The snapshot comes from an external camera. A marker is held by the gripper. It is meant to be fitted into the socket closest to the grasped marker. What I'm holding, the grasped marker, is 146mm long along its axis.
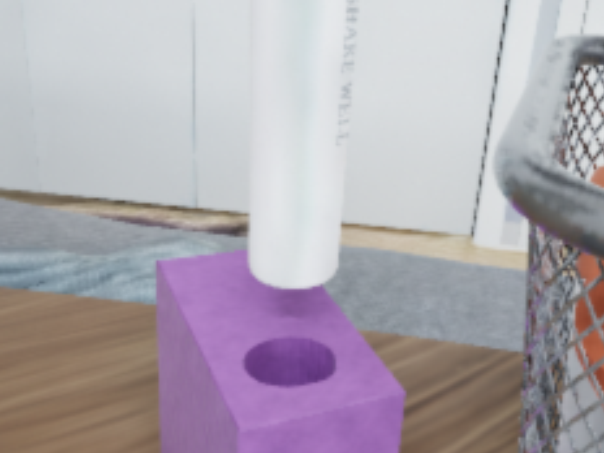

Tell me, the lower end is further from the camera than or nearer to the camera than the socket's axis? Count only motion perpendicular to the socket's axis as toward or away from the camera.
further
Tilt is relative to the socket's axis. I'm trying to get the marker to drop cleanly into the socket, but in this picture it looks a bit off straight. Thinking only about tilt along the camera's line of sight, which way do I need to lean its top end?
Away from the camera
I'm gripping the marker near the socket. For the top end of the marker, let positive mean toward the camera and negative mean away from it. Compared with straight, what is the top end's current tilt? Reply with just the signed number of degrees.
3
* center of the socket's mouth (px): (291, 361)
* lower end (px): (293, 269)
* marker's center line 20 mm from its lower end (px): (298, 155)
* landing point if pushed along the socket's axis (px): (289, 355)
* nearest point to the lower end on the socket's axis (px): (295, 274)
